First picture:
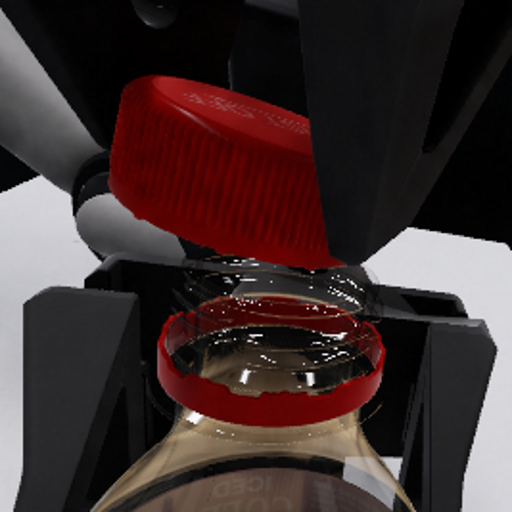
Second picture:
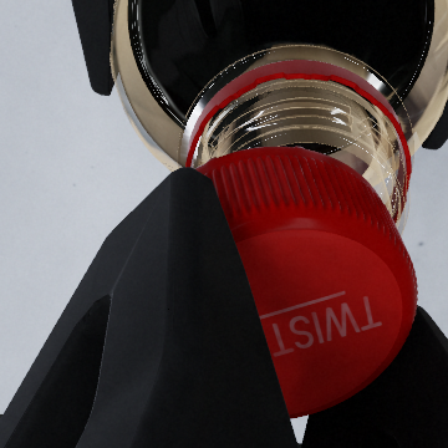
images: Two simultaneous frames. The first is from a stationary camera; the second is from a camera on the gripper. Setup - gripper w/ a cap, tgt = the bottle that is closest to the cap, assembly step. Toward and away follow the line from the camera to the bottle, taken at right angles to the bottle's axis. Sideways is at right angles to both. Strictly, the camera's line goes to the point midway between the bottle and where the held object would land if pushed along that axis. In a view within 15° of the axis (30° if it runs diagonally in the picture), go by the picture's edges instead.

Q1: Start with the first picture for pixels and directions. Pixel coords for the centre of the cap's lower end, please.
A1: (252, 217)

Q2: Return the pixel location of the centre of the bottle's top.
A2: (288, 268)

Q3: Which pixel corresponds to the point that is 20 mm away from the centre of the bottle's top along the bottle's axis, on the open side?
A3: (302, 120)

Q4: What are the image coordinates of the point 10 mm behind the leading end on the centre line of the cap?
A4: (271, 142)

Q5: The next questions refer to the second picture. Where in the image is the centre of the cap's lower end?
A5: (264, 260)

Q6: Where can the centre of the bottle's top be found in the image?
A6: (302, 226)

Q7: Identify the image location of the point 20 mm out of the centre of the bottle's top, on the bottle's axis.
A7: (313, 329)

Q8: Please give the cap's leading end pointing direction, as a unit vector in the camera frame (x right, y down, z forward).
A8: [-0.16, -0.61, 0.78]

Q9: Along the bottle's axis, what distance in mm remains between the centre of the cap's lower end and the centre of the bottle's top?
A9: 7 mm

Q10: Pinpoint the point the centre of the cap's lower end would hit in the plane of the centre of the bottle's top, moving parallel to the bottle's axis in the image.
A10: (263, 228)

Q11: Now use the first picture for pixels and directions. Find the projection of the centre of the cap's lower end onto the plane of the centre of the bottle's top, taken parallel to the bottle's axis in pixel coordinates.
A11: (249, 266)

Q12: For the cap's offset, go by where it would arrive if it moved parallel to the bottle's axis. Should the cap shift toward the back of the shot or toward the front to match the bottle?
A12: Toward the back

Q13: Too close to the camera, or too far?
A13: Too close.

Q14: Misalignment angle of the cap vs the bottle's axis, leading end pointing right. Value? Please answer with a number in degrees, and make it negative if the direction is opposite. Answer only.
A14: -9

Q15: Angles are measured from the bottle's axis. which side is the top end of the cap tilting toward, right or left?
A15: right

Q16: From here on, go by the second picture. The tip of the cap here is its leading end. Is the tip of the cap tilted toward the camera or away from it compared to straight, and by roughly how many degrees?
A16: Toward the camera, 3°
